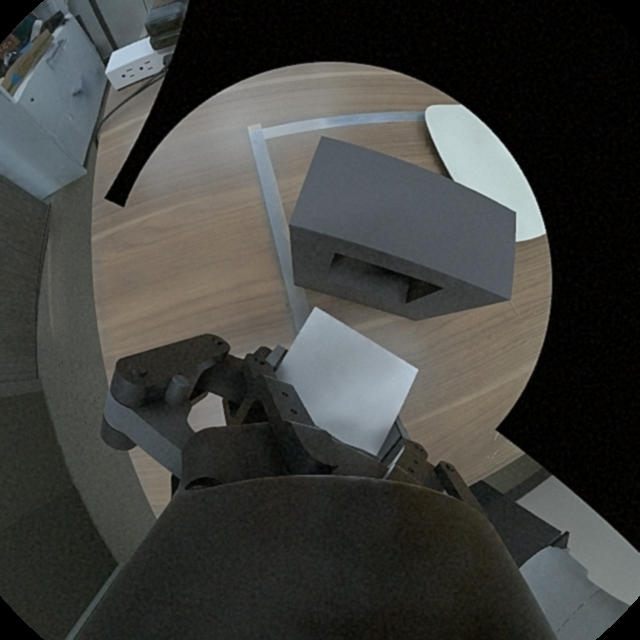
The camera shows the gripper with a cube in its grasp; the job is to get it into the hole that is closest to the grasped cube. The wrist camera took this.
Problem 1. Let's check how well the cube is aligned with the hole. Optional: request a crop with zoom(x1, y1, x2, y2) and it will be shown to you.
zoom(250, 220, 520, 490)
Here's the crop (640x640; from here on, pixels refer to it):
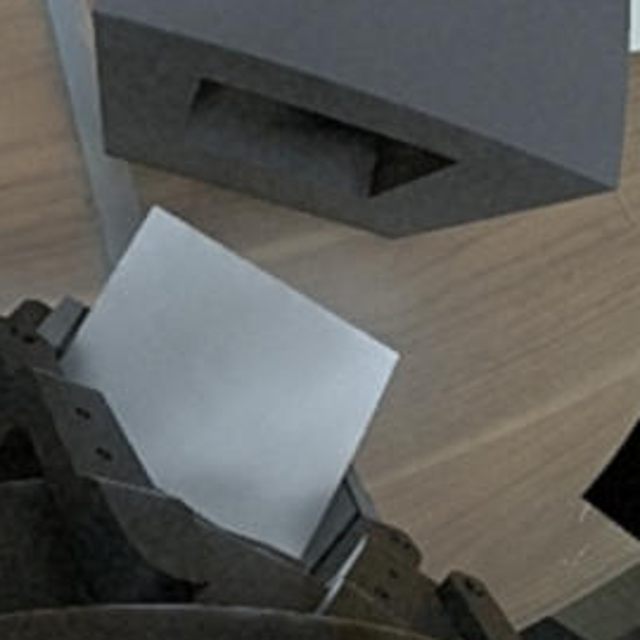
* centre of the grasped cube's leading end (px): [240, 304]
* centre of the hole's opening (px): [301, 148]
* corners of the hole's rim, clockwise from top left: [201, 76], [461, 161], [367, 199], [176, 141]
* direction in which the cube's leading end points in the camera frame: [0.48, -0.82, 0.30]
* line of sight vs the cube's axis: 74.2°
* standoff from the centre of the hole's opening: 46.1 mm
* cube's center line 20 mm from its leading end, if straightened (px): [220, 377]
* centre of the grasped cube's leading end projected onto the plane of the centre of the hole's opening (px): [283, 139]

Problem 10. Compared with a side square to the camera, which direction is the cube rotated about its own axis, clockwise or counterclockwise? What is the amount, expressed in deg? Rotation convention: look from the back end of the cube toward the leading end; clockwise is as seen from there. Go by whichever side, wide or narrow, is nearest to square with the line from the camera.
10.6° clockwise

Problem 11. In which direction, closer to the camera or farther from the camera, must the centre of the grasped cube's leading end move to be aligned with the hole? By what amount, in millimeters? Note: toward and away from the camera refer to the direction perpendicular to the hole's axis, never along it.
Unclear from this view: probably between 4.0 mm closer and 7.0 mm farther. A closer look or another angle would help.

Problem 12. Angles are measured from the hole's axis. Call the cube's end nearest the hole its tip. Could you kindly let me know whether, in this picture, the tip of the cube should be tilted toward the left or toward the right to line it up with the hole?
The tip should be tilted toward the left.

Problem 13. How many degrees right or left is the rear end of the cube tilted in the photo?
12.3° left.

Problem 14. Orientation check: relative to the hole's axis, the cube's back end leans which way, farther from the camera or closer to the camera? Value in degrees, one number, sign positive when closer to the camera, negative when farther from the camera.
14.3

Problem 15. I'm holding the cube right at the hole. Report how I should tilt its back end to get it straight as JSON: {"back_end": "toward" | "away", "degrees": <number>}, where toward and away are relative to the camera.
{"back_end": "away", "degrees": 14.3}
